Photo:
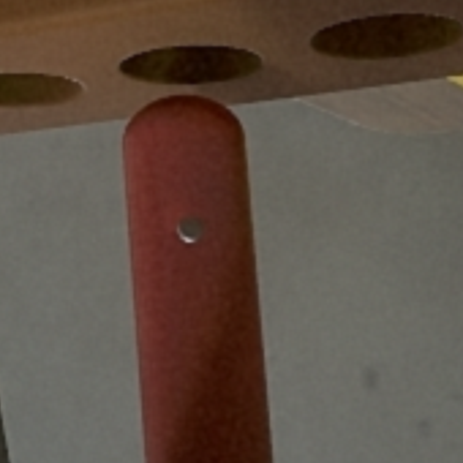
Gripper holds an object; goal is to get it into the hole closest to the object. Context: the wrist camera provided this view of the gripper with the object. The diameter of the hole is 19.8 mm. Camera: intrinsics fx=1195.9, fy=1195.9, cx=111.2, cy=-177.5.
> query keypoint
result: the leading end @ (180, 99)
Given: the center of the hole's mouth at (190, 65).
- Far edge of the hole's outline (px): (191, 83)
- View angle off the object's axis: 75.1°
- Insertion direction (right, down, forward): [-0.04, -0.89, 0.45]
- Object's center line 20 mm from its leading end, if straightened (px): (189, 252)
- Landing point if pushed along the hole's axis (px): (178, 62)
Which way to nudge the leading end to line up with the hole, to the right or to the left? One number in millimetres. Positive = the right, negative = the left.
2
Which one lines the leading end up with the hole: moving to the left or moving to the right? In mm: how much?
2 mm right
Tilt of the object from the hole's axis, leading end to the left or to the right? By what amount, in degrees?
0.9° left
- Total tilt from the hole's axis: 1.6°
